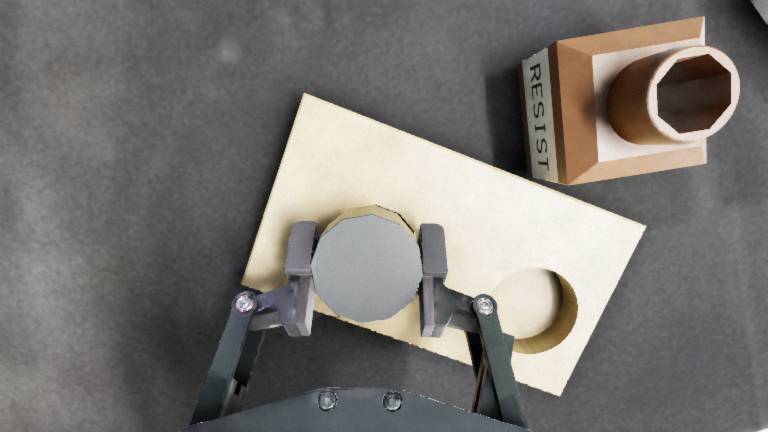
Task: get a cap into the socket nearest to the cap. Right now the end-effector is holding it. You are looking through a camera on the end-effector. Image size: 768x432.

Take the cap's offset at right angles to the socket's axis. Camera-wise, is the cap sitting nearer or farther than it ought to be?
nearer
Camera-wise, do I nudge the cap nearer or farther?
farther
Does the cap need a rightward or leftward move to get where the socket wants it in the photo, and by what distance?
Rightward, 0.6 mm
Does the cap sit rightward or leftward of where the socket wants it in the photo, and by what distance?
Leftward, 0.6 mm
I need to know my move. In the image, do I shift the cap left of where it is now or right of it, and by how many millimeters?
Right of it, 0.6 mm
